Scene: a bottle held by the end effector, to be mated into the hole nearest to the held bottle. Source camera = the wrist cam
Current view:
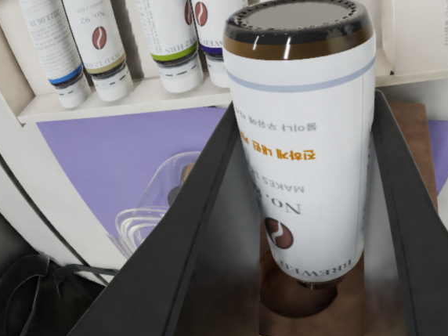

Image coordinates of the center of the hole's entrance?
(296, 277)

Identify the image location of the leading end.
(319, 263)

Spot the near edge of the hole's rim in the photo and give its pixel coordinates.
(296, 318)

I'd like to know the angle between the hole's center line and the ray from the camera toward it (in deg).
21

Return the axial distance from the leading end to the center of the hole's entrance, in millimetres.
11

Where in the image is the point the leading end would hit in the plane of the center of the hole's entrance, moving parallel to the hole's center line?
(318, 276)

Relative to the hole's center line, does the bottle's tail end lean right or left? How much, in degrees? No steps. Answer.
3° left

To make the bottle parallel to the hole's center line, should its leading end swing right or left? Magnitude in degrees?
3° left

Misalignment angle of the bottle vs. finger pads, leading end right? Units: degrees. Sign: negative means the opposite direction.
+1

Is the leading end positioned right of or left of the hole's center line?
Right

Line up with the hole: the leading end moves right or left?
Left

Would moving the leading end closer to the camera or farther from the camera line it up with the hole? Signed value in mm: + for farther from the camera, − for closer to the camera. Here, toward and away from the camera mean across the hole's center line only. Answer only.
0

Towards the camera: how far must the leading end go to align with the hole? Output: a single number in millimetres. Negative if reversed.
0

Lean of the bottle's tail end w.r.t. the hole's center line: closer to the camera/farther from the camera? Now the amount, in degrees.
6° farther

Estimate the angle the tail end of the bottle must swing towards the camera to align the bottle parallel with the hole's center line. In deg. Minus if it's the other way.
+6
